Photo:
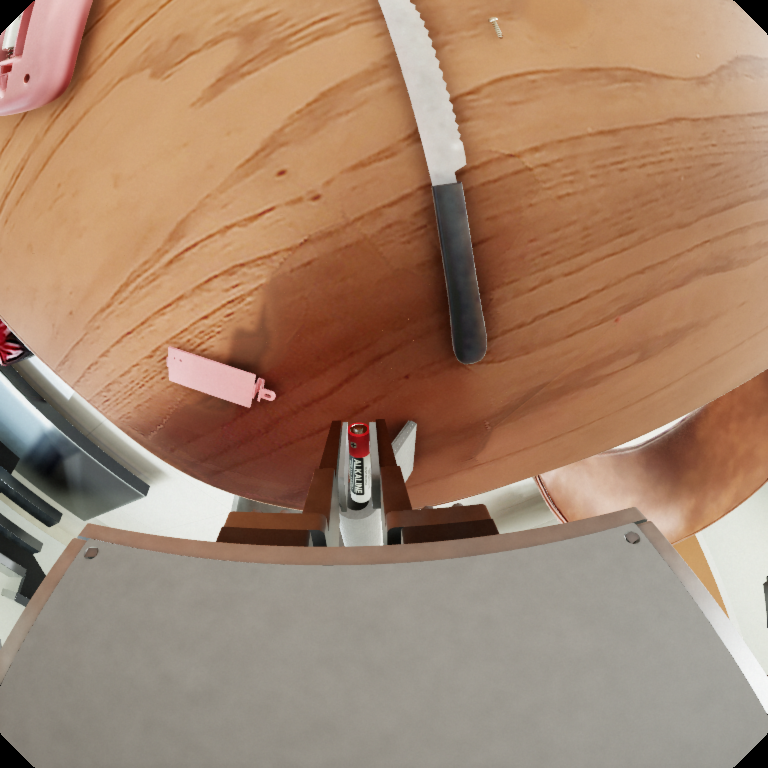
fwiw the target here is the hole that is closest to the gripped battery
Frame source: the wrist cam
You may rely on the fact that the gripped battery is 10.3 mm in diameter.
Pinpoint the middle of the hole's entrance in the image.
(356, 499)

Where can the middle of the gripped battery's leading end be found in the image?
(361, 495)

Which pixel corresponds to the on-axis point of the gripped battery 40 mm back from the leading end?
(358, 434)

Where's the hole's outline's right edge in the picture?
(369, 498)

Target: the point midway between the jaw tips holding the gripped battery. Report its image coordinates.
(359, 435)

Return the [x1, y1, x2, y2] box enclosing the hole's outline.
[344, 489, 369, 510]

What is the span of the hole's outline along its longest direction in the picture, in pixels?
25 px

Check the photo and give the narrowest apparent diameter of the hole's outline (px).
21 px

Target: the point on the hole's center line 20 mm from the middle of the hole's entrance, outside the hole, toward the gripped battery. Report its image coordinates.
(353, 478)

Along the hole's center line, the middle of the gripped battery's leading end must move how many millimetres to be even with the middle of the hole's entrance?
4.0 mm

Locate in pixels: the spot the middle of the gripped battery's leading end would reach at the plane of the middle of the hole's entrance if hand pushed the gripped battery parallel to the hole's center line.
(361, 499)

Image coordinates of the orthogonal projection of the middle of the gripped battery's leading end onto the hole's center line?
(356, 495)

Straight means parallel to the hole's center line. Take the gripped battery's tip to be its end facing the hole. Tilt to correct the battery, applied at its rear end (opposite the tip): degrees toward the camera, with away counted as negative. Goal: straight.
11°

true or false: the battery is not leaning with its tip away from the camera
true

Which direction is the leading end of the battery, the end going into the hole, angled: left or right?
left

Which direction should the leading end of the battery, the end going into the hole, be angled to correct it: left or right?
right
